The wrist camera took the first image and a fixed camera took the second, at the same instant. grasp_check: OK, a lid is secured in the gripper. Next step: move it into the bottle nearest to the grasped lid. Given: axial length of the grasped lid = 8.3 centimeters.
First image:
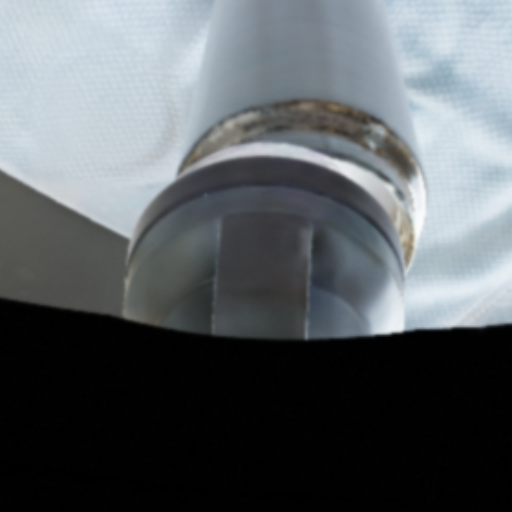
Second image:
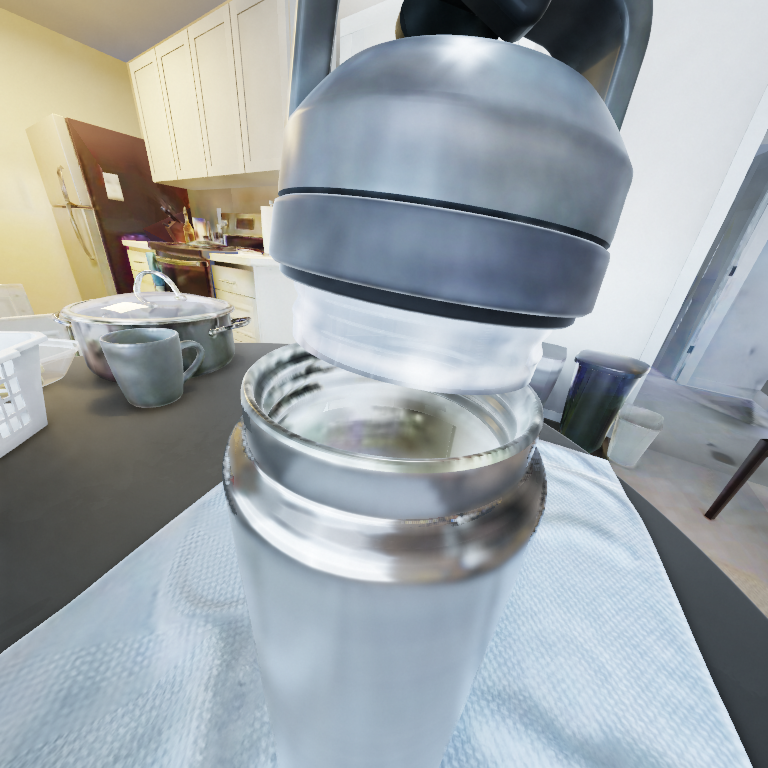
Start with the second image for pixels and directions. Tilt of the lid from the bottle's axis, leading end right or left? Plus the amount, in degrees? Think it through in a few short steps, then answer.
Leading end at (411, 343)
50 mm back along its center line: (454, 135)
If it were straight, that would be at (437, 131)
The difference has a component of 17.3 px right
At about 4.4 px/mm, that's 17.3 / 4.4 = 3.9 mm
Its rear end leans asin(3.9 / 50) = 4° that way, so its leading end points left
Answer: left, 4 degrees

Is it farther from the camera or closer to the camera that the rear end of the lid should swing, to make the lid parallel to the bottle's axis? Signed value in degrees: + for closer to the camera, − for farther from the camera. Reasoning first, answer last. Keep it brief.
If it were straight, the lid would be seen about 74° from end-on
It's seen about 75° from end-on
Its rear end leans 75 - 74 = 1° farther from the camera, so its leading end points closer to the camera
Answer: 1

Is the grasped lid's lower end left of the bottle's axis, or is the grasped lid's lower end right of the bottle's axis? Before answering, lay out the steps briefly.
Leading end at (411, 343), bottle at (392, 371)
Gap along the axis ≈ 4.7 mm
Pushed straight in, it lands at (409, 358)
Its miss has a component of 14.7 px right
Scale that way ≈ 3.5 px/mm
Offset = 14.7 / 3.5 = 4.2 mm
Answer: right

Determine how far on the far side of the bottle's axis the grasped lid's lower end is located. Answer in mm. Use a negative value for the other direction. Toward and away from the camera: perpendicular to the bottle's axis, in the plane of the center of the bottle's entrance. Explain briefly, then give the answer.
The second image: leading end at (411, 343), bottle at (392, 371)
The first image: leading end at (267, 237), bottle at (300, 247)
Let g be the gap along the axis, d the offset away from the second image's camera, and s the offset to the right in the second image
s ≈ 4.2 mm
In the second image it looks 9.0 mm out along the axis: 0.93 g + 0.38 d - 0.01 s = 9.0
In the first image it looks -10.1 mm across the axis (right is positive): -0.94 d + 0.35 s = -10.1
Solving: g = 4.7 mm, d = 12.3 mm
Answer: 12.3
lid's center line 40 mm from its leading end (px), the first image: (263, 324)
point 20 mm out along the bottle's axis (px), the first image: (300, 290)
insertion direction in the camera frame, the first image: [0.02, -0.50, 0.86]
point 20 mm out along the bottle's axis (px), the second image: (400, 294)
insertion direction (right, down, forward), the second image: [-0.08, 0.91, 0.42]
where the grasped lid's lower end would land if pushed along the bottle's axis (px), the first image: (267, 227)
